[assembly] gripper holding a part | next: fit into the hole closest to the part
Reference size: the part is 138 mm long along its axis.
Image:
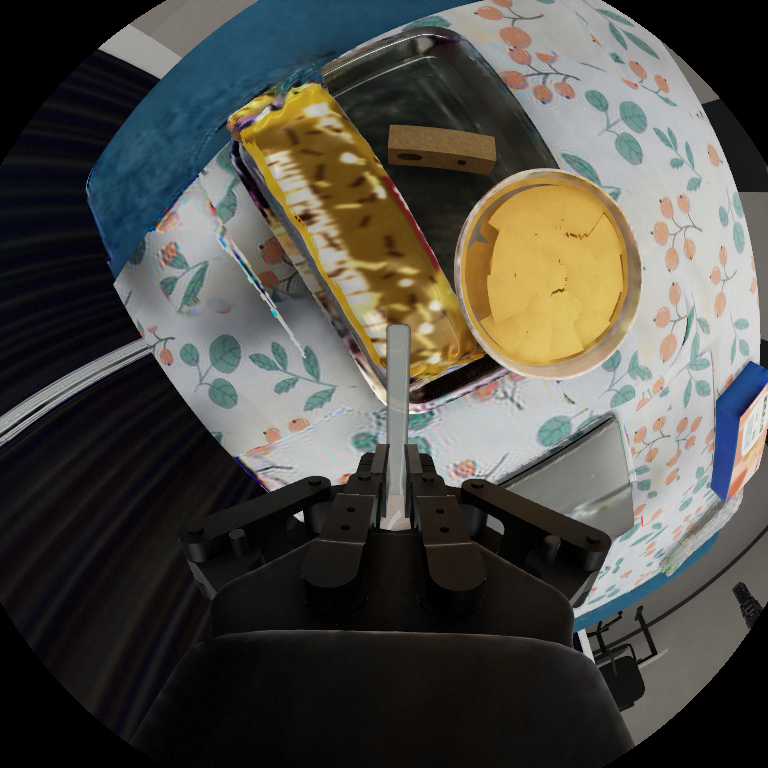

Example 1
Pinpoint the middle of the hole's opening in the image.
(409, 156)

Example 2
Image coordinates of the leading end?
(398, 323)

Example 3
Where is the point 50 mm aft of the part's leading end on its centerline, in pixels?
(397, 425)

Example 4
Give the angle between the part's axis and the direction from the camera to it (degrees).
84 degrees

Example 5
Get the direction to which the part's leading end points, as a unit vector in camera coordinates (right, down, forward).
[0.01, -1.00, -0.10]

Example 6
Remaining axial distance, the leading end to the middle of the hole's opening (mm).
100.6 mm

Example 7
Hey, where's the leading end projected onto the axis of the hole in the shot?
(398, 324)

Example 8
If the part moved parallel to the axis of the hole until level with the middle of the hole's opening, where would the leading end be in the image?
(409, 151)

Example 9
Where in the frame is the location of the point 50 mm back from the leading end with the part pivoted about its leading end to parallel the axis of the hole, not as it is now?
(391, 424)

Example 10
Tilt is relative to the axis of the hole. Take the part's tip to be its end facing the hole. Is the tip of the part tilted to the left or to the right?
The tip is tilted to the left.

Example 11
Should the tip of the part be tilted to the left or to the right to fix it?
The tip should be tilted to the right.

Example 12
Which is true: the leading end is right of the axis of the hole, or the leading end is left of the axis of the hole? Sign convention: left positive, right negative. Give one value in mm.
0.0

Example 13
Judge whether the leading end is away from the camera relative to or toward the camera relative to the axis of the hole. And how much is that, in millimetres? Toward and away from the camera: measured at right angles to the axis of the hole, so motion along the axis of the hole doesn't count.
Toward, 5.5 mm

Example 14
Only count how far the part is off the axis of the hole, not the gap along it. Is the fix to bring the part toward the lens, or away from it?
Away from the lens, 5.5 mm.

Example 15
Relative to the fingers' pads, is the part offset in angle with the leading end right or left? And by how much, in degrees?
0 degrees
